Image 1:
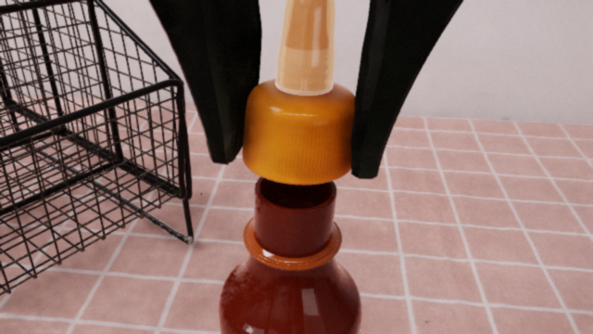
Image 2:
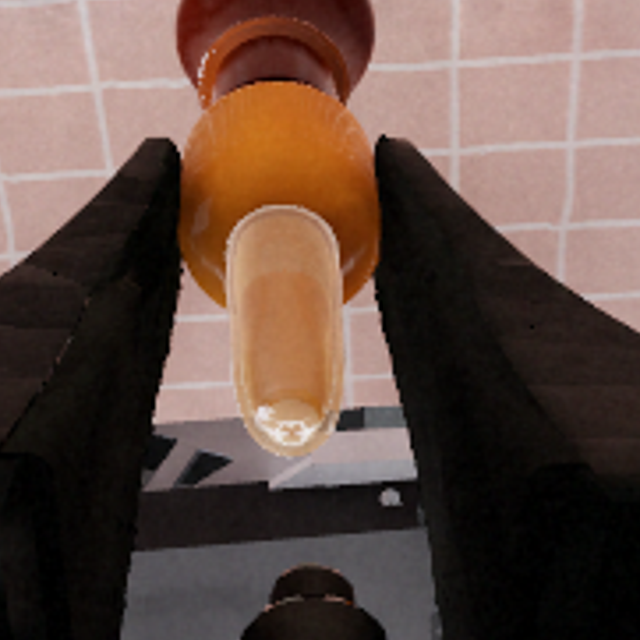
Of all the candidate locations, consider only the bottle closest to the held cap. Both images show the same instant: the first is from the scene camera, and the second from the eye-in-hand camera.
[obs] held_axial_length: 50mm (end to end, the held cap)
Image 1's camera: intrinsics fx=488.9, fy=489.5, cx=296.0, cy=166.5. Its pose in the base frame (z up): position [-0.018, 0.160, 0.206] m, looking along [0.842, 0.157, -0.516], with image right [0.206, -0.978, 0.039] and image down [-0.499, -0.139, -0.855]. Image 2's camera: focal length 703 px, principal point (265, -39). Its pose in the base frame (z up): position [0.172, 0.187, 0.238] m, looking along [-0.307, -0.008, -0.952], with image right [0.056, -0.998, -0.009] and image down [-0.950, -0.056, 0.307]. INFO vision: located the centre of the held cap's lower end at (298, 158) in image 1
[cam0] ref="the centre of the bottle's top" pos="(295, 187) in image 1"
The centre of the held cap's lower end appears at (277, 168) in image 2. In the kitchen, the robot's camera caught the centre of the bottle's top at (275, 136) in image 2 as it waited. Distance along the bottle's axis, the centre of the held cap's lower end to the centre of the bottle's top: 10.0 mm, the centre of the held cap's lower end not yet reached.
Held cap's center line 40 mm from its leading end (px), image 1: (306, 16)
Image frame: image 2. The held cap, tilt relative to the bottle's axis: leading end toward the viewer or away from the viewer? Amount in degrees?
Away, 4°
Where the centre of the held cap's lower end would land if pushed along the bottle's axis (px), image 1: (296, 187)
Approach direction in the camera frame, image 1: [-0.04, 0.86, 0.52]
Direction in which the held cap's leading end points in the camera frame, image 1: [-0.05, 0.89, 0.46]
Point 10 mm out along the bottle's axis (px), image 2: (276, 168)
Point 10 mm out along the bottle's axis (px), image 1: (297, 158)
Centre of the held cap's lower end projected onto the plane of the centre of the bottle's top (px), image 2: (277, 136)
